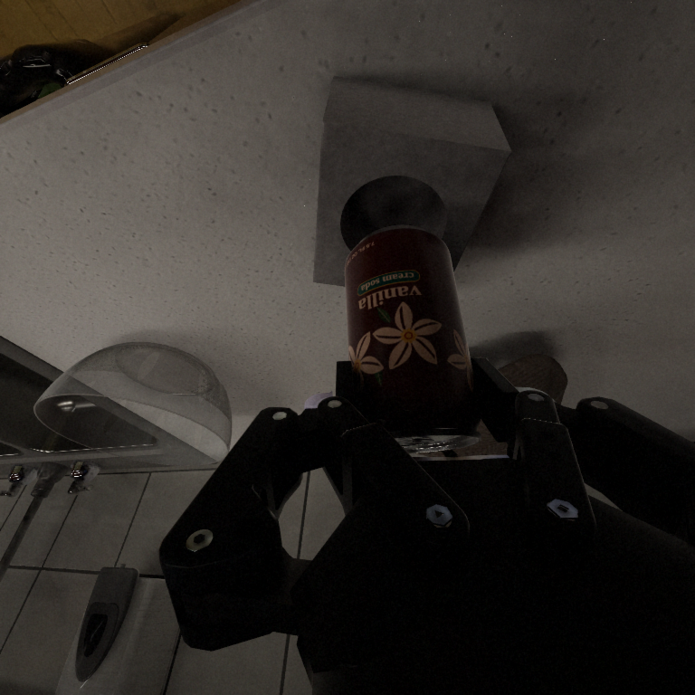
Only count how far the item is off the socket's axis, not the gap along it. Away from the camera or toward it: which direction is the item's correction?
Toward the camera.

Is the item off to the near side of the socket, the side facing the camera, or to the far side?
far

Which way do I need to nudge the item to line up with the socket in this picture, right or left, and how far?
Left, 1.1 mm

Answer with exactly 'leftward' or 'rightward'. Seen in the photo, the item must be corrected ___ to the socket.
leftward

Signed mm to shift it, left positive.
1.1 mm

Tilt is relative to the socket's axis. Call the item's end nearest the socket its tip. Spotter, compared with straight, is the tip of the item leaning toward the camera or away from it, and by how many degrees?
Toward the camera, 13°

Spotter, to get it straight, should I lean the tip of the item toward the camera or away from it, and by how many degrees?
Away from the camera, 13°

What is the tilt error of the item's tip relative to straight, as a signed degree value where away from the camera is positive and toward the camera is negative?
-13°

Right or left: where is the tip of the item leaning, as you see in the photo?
left

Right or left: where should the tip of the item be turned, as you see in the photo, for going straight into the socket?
right

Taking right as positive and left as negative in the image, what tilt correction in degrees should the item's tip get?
4°
